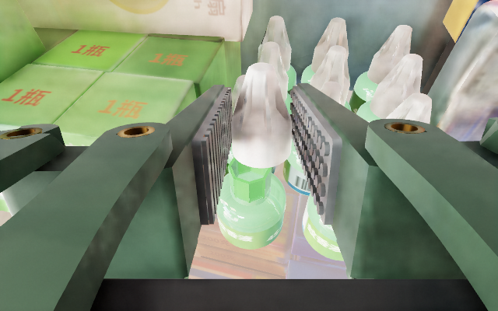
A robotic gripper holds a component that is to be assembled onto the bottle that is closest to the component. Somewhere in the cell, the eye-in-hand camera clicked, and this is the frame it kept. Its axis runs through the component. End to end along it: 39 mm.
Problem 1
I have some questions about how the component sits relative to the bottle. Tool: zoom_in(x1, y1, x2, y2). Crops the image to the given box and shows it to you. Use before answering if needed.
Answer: zoom_in(180, 30, 350, 200)
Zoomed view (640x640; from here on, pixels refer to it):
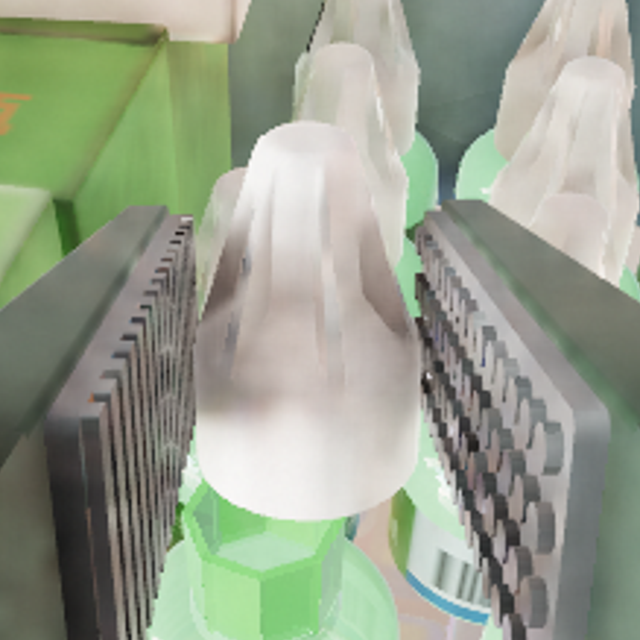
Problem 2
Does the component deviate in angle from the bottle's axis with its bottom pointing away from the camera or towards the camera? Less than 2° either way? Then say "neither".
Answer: Towards
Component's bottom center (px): (307,448)
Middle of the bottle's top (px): (264,514)
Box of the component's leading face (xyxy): [198, 385, 417, 522]
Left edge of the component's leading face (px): (197,449)
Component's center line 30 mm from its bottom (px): (306,222)
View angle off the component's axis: 52°
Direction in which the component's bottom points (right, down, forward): [0.03, 0.77, 0.63]
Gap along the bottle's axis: 11.9 mm
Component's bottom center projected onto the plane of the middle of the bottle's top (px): (305,510)
